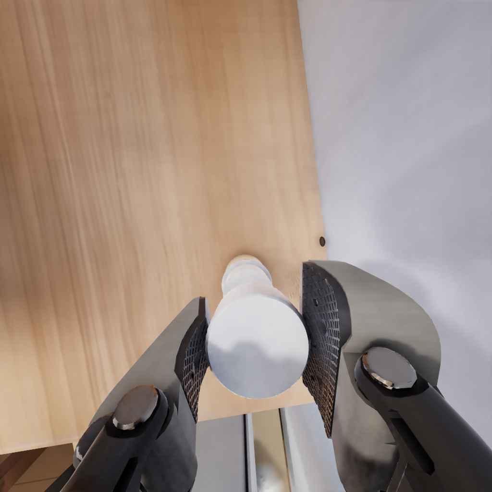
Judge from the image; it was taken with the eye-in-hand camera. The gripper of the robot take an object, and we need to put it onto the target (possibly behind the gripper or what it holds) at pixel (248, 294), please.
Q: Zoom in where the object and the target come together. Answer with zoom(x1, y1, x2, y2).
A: zoom(180, 230, 330, 380)
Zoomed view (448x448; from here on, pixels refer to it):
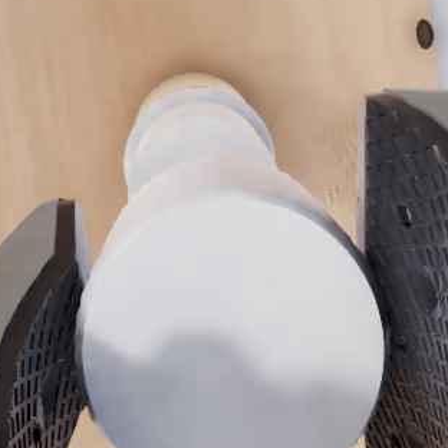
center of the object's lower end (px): (222, 274)
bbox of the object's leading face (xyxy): [102, 154, 341, 395]
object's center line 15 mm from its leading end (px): (228, 316)
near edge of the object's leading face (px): (201, 156)
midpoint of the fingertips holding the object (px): (219, 205)
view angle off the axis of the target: 17 deg
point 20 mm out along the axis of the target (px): (211, 227)
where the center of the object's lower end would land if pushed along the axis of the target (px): (209, 206)
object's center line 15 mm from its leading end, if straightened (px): (231, 325)
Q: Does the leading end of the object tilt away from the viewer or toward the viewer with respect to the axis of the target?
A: away
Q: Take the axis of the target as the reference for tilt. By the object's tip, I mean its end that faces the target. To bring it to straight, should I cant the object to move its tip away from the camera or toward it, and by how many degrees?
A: Tip toward the camera, 4°
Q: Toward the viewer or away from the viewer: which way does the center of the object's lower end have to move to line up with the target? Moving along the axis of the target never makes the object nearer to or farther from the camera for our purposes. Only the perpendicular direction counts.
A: toward
